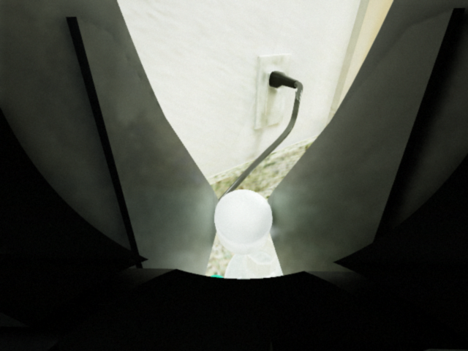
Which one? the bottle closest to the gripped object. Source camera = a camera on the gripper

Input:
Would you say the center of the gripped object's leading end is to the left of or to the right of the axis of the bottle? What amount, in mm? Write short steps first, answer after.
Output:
Leading end at (242, 227), bottle at (262, 249)
Gap along the axis ≈ 37.4 mm
Pushed straight on, it lands at (242, 263)
Its miss has a component of 18.9 px to the left
Scale that way ≈ 1.44 px/mm
Offset = 18.9 / 1.44 = 13.1 mm
Final answer: 13.1 mm left

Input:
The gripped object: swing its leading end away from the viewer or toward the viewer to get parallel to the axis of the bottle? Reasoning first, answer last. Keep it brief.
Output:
Leading end at (242, 227)
10 mm back along its center line: (242, 220)
If it were straight, that would be at (242, 215)
The difference has a component of 4.5 px toward the viewer
At about 1.48 px/mm, that's 4.5 / 1.48 = 3.0 mm
Its top leans asin(3.0 / 10) = 17° that way, so its leading end points away from the viewer
Final answer: toward

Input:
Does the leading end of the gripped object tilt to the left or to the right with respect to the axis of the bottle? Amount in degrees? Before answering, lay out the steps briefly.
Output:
Leading end at (242, 227)
10 mm back along its center line: (242, 220)
If it were straight, that would be at (242, 215)
The difference has a component of 0.8 px to the right
At about 1.92 px/mm, that's 0.8 / 1.92 = 0.4 mm
Its top leans asin(0.4 / 10) = 2° that way, so its leading end points to the left
Final answer: 2° left

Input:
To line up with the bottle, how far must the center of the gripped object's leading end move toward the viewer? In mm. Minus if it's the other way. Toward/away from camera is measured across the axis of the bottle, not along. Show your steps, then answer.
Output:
Leading end at (242, 227), bottle at (262, 249)
Gap along the axis ≈ 37.4 mm
Pushed straight on, it lands at (242, 263)
Its miss has a component of 16.1 px toward the viewer
Scale that way ≈ 1.33 px/mm
Offset = 16.1 / 1.33 = 12.1 mm
Final answer: -12.1

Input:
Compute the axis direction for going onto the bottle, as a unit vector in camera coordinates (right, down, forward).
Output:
[0.02, 0.81, 0.59]

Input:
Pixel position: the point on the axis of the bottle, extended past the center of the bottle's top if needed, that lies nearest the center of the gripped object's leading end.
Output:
(266, 213)
